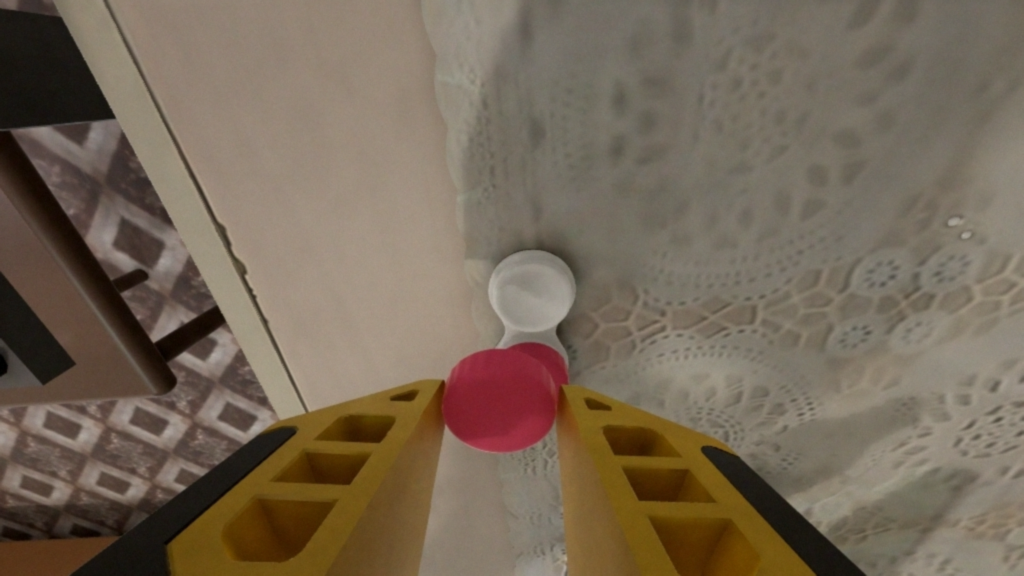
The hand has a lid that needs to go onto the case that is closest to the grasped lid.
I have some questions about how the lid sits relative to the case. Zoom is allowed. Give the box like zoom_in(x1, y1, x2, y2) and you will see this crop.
zoom_in(350, 220, 600, 470)
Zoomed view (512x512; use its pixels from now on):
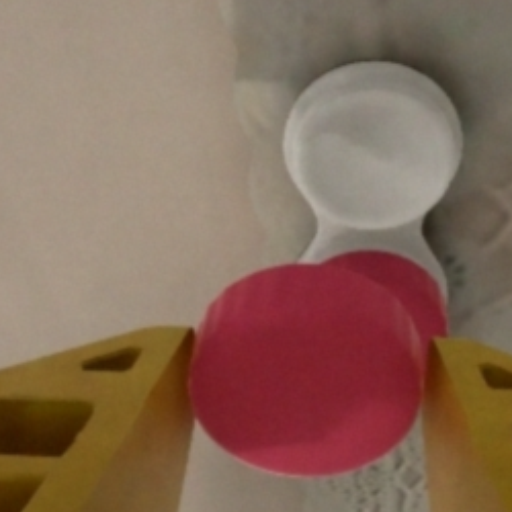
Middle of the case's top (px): [373, 164]
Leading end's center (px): [308, 351]
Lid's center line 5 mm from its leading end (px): [306, 381]
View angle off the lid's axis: 43 deg
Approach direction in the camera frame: [0.01, -0.47, 0.88]
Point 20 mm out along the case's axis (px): [378, 236]

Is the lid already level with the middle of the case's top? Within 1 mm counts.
No
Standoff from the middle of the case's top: 34.7 mm
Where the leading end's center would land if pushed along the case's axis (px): [316, 203]

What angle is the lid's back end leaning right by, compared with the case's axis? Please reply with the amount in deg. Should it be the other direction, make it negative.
0

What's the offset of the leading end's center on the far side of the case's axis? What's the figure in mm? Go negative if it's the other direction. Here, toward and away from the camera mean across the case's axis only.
7.4

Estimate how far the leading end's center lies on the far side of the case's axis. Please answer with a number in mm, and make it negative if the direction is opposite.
7.4
